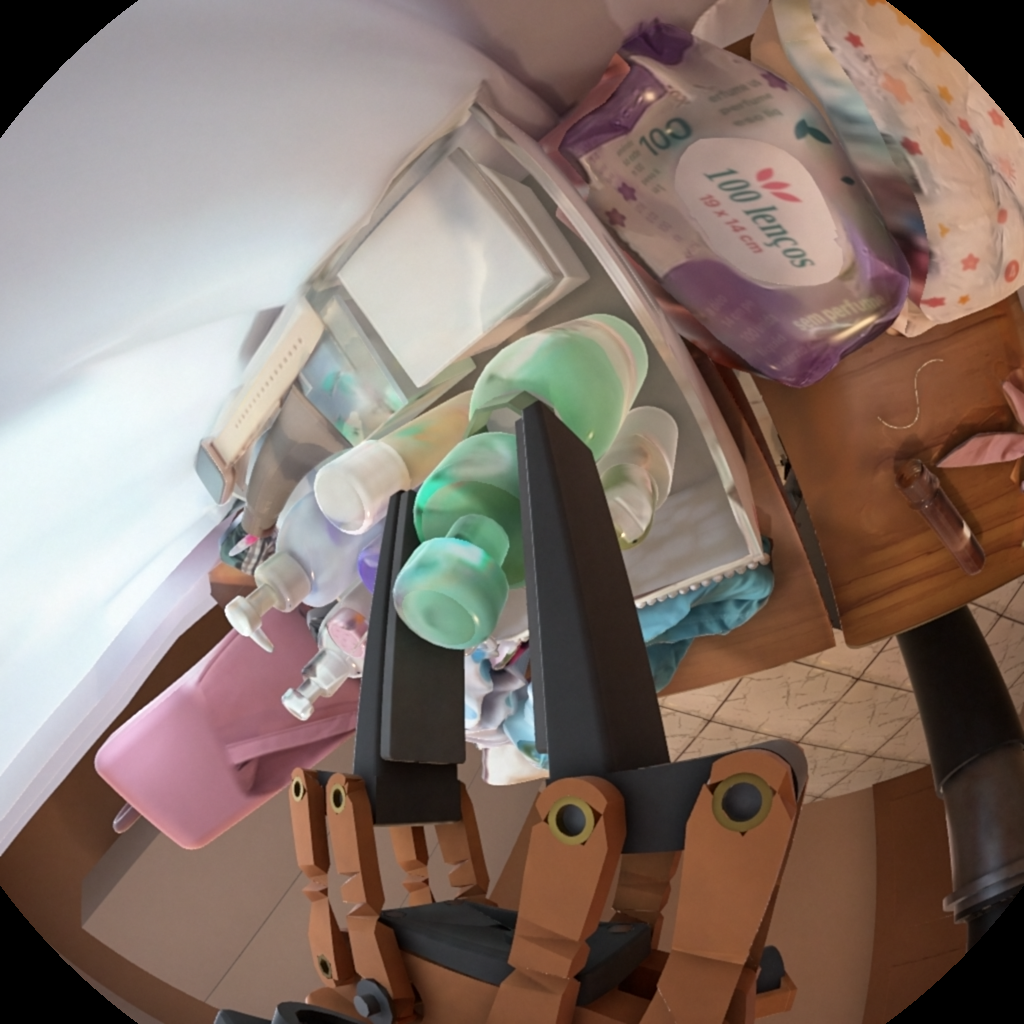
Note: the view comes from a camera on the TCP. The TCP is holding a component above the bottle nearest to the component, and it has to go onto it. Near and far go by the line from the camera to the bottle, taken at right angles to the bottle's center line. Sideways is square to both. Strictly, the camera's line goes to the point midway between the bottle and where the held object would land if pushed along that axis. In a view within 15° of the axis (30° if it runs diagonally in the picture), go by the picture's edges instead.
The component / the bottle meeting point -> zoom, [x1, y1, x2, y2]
[380, 390, 710, 720]
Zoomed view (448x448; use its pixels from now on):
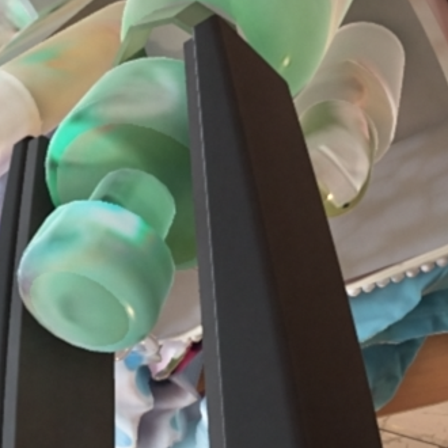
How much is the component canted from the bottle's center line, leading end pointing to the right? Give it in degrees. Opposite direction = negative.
-7
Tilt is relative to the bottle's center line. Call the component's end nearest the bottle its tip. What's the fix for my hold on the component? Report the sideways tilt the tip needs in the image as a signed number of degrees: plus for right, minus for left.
7°
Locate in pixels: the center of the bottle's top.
(168, 77)
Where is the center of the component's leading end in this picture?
(168, 142)
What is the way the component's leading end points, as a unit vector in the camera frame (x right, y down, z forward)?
[0.26, -0.54, 0.80]
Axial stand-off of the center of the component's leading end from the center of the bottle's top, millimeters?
25.0 mm
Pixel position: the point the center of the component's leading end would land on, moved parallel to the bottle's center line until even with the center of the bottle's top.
(213, 90)
